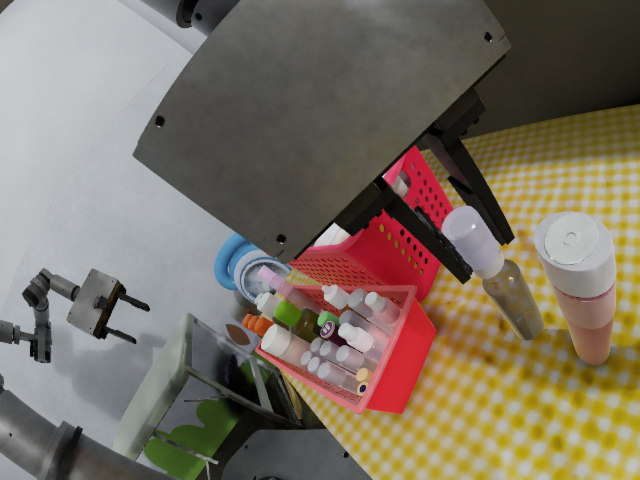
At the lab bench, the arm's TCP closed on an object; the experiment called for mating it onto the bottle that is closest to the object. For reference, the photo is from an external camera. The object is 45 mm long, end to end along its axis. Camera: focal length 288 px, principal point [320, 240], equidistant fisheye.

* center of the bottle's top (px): [496, 271]
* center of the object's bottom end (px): [488, 263]
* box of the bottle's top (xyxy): [485, 260, 508, 282]
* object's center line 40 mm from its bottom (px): [462, 226]
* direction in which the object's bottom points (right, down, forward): [0.72, 0.57, 0.39]
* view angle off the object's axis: 40°
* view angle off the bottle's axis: 40°
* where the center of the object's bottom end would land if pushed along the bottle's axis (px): [496, 275]
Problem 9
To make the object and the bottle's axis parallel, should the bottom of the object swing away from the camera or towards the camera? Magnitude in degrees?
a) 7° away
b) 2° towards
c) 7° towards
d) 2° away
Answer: b
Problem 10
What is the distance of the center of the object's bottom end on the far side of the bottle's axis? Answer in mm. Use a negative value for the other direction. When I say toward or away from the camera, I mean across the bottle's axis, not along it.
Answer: -2.7
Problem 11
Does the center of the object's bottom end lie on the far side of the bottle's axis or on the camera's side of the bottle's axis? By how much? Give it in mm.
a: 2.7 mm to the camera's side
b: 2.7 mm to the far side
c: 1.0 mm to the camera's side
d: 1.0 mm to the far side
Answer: a
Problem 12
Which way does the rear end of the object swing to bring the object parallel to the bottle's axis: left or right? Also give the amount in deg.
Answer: 0°
